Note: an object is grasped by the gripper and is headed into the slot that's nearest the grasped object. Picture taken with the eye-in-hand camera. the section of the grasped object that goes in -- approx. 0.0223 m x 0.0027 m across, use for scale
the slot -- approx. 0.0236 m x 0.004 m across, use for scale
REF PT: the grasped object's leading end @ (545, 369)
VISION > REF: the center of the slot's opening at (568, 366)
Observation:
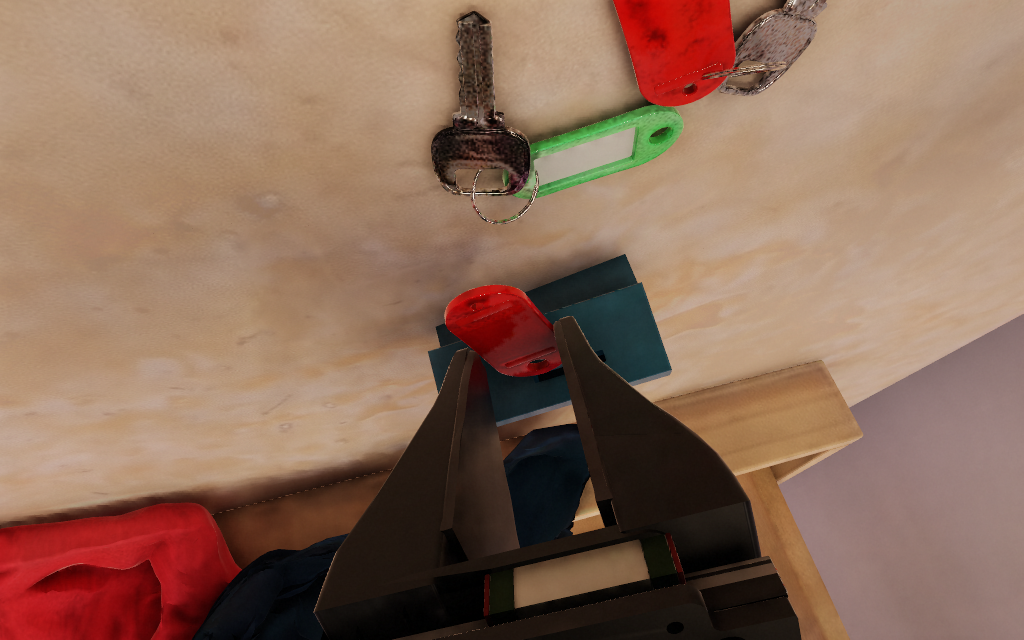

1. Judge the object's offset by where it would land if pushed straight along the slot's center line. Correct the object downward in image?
No

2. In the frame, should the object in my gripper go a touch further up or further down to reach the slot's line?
up

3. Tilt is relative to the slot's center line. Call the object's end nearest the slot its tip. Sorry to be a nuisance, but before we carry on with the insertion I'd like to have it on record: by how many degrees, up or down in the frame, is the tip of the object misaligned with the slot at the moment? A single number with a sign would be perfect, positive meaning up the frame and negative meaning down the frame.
-16°

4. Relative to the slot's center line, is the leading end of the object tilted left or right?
Right

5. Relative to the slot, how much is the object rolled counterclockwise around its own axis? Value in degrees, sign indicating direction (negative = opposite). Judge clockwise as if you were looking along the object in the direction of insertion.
0

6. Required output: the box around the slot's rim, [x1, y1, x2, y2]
[531, 349, 606, 383]

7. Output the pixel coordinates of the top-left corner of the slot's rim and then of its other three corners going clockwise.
(531, 371), (602, 349), (606, 361), (535, 383)

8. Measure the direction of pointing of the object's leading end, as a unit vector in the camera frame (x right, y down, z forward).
[0.42, 0.43, 0.80]

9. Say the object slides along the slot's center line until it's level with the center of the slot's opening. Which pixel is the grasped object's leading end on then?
(550, 372)
